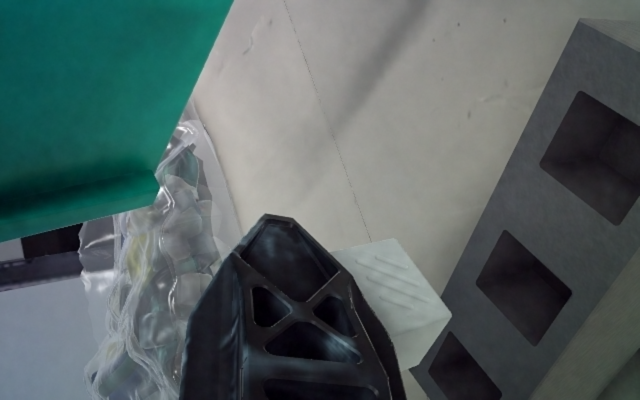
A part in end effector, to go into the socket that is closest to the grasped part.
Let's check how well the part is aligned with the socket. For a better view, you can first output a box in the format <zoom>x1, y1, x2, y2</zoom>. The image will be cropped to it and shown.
<zoom>310, 70, 640, 400</zoom>
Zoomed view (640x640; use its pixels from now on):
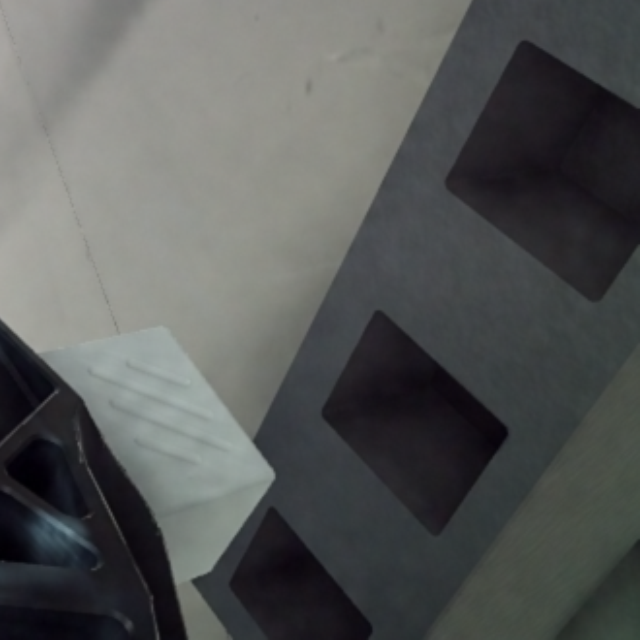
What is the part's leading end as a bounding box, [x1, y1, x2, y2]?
[113, 321, 281, 574]
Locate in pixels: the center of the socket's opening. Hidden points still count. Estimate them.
[406, 421]
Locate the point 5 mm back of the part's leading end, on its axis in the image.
[150, 459]
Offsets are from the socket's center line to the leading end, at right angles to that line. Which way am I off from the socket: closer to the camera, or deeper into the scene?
Closer to the camera.
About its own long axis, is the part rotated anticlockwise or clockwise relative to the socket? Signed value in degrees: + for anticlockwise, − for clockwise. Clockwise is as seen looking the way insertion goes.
-5.7
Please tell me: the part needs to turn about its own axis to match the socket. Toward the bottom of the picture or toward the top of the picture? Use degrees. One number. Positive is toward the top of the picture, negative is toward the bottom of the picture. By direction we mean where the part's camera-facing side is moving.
5.7
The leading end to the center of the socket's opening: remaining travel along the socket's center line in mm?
33.9 mm
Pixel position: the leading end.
[189, 447]
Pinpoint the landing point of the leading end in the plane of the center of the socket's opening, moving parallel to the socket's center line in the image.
[416, 384]
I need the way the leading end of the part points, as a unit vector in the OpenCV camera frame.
[0.85, -0.13, 0.51]
